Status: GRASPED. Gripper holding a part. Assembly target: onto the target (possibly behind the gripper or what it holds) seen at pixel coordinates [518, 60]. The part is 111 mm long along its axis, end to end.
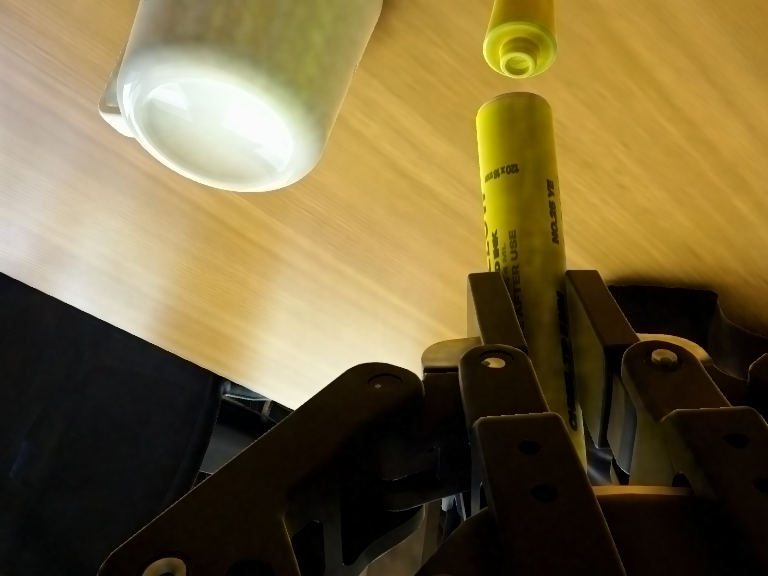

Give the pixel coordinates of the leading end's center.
[513, 111]
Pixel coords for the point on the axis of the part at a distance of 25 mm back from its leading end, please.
[521, 204]
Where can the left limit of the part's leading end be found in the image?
[475, 114]
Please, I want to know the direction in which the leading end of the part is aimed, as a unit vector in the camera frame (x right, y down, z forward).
[-0.02, -0.94, 0.35]
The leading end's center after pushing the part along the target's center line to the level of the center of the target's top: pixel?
[518, 66]
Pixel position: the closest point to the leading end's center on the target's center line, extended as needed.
[514, 105]
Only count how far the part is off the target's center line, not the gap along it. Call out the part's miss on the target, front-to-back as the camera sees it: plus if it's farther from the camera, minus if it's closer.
+2 mm
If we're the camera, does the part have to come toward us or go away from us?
toward us
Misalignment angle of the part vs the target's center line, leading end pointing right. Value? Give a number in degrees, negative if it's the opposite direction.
-9
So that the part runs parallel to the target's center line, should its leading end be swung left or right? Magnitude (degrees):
9° right
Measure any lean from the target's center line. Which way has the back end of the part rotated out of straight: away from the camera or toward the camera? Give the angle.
Away from the camera, 11°
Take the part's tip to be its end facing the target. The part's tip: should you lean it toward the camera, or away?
away
